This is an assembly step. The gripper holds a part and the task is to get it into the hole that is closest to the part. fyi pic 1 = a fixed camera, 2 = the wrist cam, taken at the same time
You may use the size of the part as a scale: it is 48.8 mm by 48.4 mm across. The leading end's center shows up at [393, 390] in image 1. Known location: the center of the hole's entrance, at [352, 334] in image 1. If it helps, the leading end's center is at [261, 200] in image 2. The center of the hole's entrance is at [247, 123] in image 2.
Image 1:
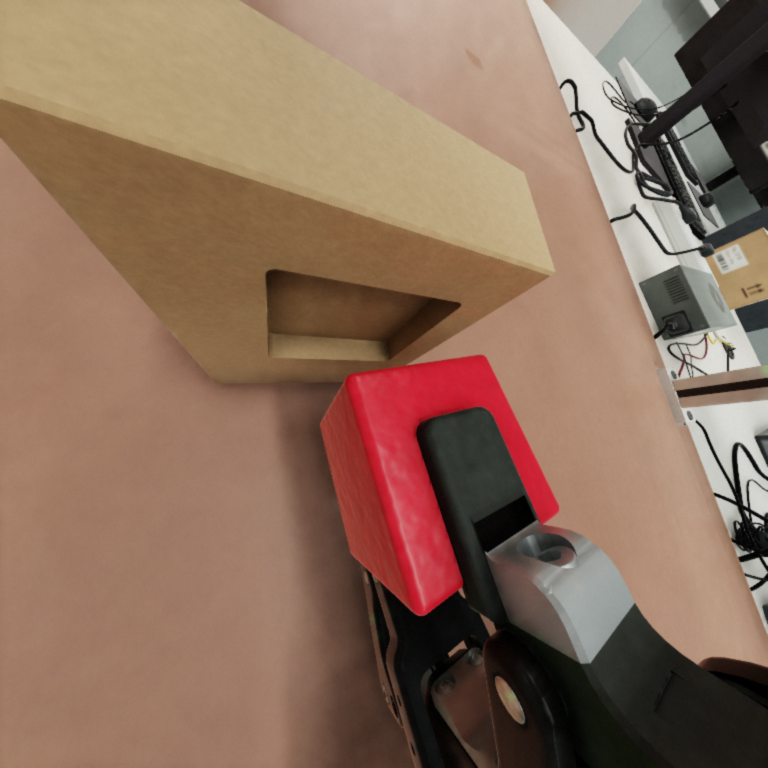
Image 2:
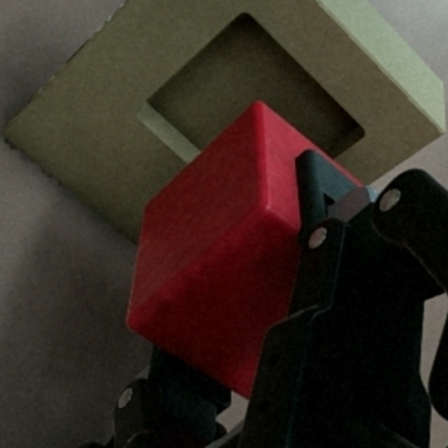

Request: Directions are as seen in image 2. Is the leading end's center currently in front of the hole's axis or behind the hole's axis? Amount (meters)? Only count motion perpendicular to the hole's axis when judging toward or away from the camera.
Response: 0.012 m behind
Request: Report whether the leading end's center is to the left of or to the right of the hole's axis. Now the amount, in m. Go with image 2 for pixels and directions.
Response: 0.011 m right
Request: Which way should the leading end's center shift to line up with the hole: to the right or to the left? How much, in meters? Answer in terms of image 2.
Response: 0.011 m left
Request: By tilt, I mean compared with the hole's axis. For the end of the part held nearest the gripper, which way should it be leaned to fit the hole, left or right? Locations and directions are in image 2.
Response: left
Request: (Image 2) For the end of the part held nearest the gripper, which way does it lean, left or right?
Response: right
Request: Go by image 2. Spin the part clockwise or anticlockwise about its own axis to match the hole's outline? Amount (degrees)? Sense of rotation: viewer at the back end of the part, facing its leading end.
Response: 1 deg clockwise
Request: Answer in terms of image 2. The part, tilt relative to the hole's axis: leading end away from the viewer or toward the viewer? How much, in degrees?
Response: 4 deg away
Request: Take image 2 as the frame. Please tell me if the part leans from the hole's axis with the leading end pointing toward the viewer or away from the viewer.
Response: Away
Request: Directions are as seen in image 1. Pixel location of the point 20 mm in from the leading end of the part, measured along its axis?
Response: [411, 443]
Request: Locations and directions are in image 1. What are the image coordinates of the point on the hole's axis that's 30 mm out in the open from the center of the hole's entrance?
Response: [361, 424]
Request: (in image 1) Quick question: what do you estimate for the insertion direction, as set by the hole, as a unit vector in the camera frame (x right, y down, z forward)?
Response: [-0.12, -0.97, 0.21]
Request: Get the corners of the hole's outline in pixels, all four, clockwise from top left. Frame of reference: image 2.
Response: [131, 113], [244, 8], [368, 133], [250, 219]
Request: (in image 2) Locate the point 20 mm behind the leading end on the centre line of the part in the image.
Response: [263, 243]
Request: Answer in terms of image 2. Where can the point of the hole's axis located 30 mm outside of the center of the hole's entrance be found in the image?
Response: [226, 178]
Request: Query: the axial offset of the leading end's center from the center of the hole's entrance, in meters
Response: 0.019
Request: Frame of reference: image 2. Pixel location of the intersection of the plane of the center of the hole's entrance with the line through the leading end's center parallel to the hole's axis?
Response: [271, 165]
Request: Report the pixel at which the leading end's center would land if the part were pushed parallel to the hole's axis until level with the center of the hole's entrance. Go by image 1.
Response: [387, 343]
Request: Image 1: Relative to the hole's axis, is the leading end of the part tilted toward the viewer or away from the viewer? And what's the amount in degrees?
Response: 5 deg away
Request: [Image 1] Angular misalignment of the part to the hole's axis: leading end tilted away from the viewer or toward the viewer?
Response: Away
